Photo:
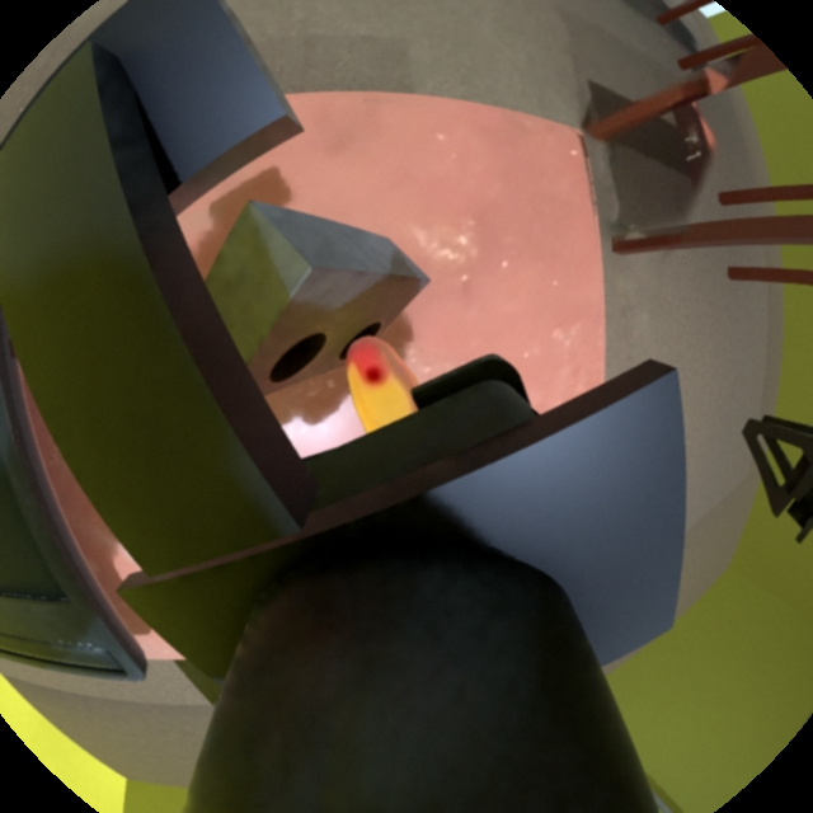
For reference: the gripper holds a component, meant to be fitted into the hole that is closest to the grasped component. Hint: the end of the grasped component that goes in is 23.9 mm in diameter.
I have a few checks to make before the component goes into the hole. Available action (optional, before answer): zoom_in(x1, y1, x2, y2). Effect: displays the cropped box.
zoom_in(260, 250, 420, 410)
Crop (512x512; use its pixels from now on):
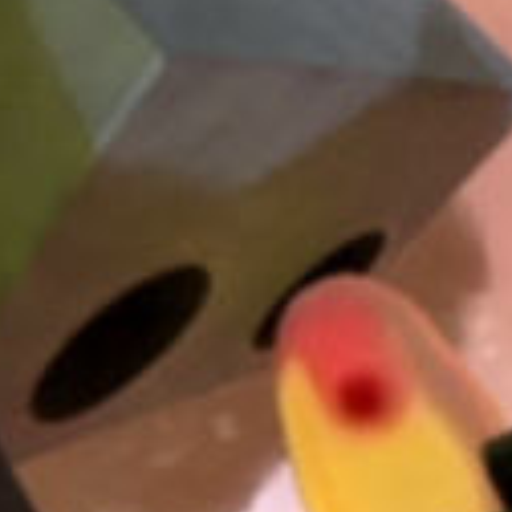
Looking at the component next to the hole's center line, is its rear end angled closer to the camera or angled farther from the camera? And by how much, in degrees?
closer, 9 degrees
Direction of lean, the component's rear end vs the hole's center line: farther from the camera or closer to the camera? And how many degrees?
closer, 9 degrees
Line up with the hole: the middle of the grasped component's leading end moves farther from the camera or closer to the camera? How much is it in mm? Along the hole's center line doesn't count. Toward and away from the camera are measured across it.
Hard to tell from this view: somewhere between 3.0 mm closer and 7.0 mm farther. A closer look or another angle would help.
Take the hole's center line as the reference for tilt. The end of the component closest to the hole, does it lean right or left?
It leans right.
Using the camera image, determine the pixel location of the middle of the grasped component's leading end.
(320,290)
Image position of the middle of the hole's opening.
(320,291)
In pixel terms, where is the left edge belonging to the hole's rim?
(254,350)
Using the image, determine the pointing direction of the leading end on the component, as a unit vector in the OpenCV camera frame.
[-0.43, -0.88, 0.18]
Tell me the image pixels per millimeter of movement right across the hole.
7.2
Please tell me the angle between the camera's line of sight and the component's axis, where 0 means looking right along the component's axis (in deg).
67 degrees
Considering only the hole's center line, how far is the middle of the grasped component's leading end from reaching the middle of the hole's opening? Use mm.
1.0 mm
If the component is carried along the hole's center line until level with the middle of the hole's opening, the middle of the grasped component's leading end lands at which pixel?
(315,284)
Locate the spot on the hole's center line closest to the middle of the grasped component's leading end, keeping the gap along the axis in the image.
(325,297)
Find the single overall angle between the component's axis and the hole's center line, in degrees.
17 degrees
